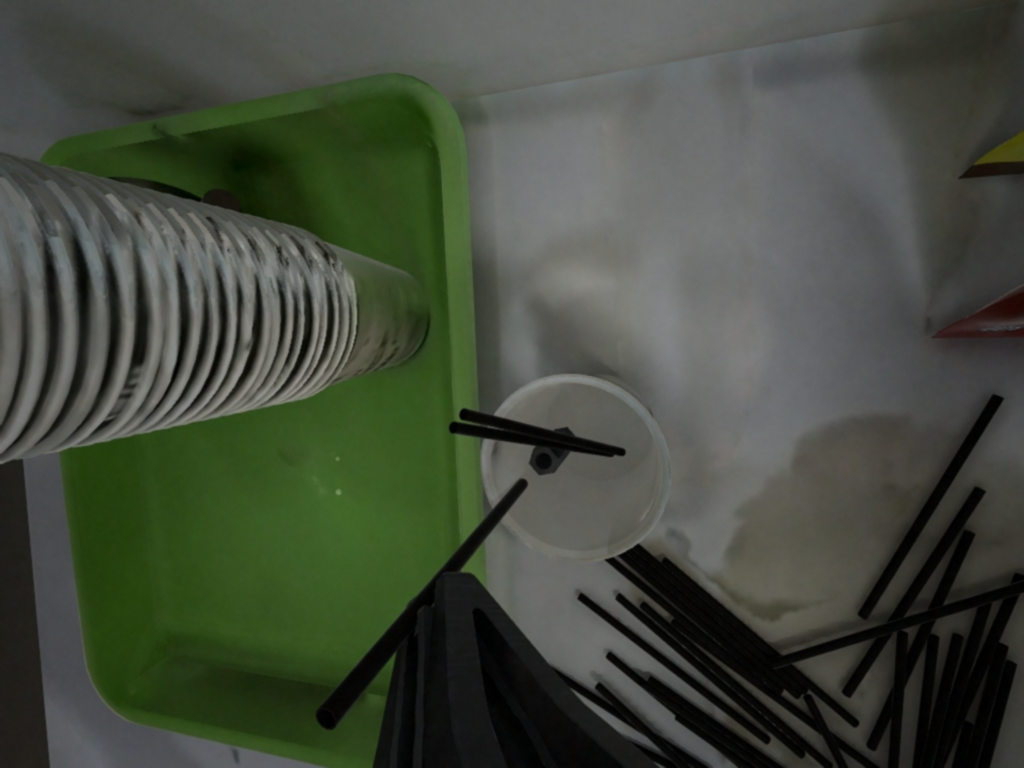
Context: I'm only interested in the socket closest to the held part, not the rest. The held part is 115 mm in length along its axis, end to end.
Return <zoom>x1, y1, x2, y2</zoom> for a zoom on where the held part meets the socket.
<zoom>470, 420, 570, 520</zoom>
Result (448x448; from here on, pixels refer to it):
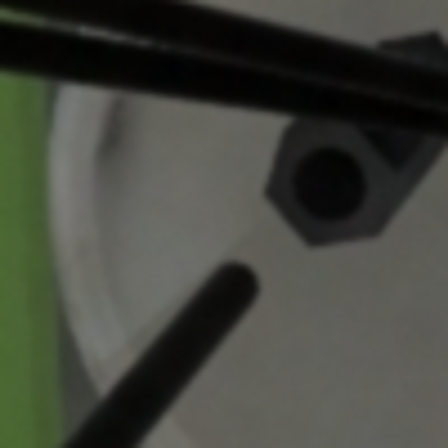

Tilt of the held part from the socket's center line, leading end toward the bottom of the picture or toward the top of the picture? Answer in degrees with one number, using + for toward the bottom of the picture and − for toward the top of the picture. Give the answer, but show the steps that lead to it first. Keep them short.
Leading end at [235, 285]
20 mm back along its center line: [159, 376]
If it were straight, that would be at [166, 360]
The difference has a component of 16.6 px toward the bottom of the picture
At about 12.84 px/mm, that's 16.6 / 12.84 = 1.3 mm
Its tail end leans asin(1.3 / 20) = 4° that way, so its leading end points toward the top of the picture
Answer: -4

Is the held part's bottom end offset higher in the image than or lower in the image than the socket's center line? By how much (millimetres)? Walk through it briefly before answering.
Leading end at [235, 285], socket at [329, 184]
Gap along the axis ≈ 35.1 mm
Pushed straight in, it lands at [328, 183]
Its miss has a component of 1.2 px toward the top of the picture
Scale that way ≈ 10.0 px/mm
Offset = 1.2 / 10.0 = 0.1 mm
Answer: Higher, 0.1 mm

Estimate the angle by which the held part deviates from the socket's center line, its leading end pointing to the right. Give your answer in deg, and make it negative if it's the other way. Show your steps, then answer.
Leading end at [235, 285]
20 mm back along its center line: [159, 376]
If it were straight, that would be at [166, 360]
The difference has a component of 7.2 px to the left
At about 12.73 px/mm, that's 7.2 / 12.73 = 0.6 mm
Its tail end leans asin(0.6 / 20) = 2° that way, so its leading end points to the right
Answer: 2
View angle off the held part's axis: 26°
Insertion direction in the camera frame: [0.28, -0.10, 0.95]
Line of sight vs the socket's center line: 19°
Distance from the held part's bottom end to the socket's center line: 0.1 mm
